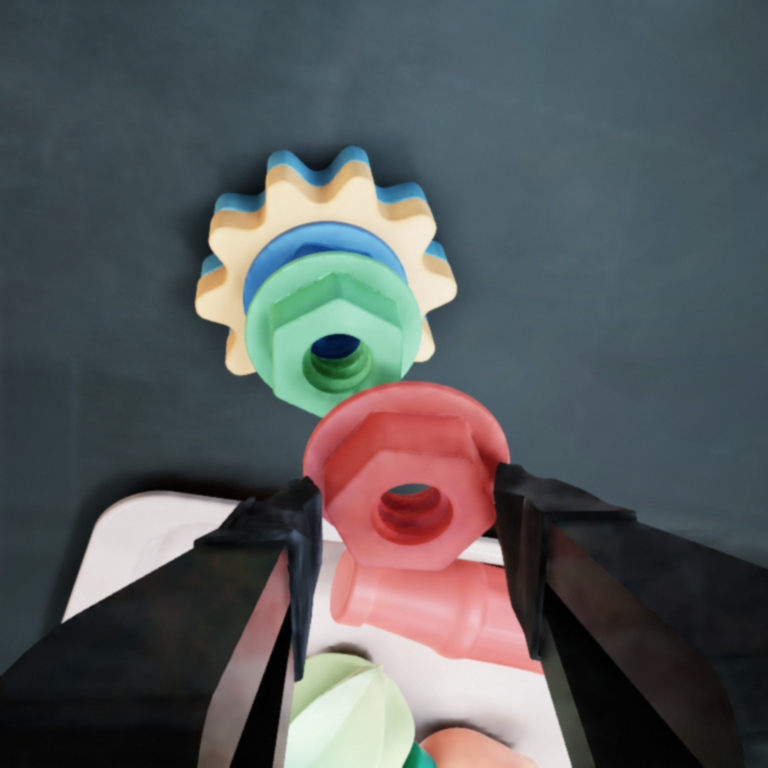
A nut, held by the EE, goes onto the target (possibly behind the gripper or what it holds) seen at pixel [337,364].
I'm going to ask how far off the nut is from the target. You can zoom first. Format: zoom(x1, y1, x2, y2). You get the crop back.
zoom(180, 290, 560, 670)
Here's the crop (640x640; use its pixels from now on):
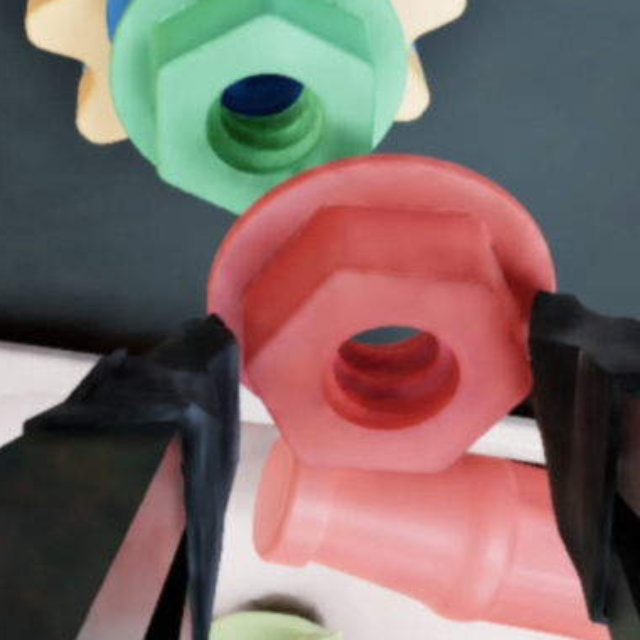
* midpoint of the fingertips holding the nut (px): [375, 329]
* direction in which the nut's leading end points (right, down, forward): [-0.05, -0.56, 0.83]
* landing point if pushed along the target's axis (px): [356, 167]
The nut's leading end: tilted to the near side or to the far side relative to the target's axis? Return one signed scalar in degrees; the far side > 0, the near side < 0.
0
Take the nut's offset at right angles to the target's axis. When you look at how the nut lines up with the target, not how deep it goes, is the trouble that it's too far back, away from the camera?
Yes
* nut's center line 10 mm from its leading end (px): [388, 360]
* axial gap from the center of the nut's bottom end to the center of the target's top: 22.6 mm
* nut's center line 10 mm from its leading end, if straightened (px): [393, 359]
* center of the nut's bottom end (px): [380, 293]
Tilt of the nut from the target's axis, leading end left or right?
right
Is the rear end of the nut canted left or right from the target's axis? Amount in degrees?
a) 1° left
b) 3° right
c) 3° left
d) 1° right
c
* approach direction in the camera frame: [-0.10, -0.55, 0.83]
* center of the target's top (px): [264, 125]
